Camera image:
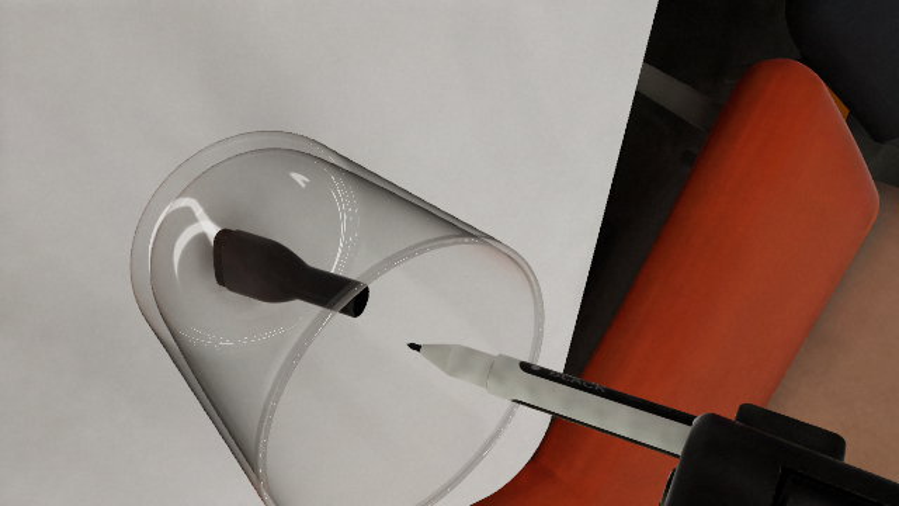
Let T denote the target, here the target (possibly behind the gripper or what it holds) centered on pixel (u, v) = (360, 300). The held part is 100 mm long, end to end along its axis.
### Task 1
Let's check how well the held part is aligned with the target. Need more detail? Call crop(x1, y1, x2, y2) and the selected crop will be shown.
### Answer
crop(300, 200, 560, 460)
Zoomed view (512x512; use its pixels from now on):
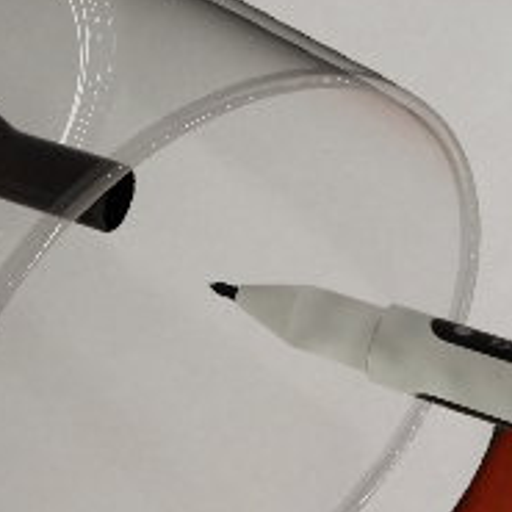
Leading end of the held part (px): (207, 284)
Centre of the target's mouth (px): (118, 199)
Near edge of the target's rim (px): (107, 194)
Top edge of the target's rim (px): (128, 169)
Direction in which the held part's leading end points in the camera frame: [-0.90, -0.24, 0.35]
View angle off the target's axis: 67°
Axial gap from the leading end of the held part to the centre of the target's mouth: 17.4 mm
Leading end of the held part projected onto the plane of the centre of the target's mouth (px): (94, 247)
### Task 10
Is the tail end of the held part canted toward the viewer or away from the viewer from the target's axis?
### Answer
Toward
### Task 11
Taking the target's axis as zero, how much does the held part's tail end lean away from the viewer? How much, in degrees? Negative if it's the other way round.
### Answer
-4
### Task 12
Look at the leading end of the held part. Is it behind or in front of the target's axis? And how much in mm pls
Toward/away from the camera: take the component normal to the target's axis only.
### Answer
2.7 mm in front
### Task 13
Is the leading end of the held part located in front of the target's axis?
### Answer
Yes
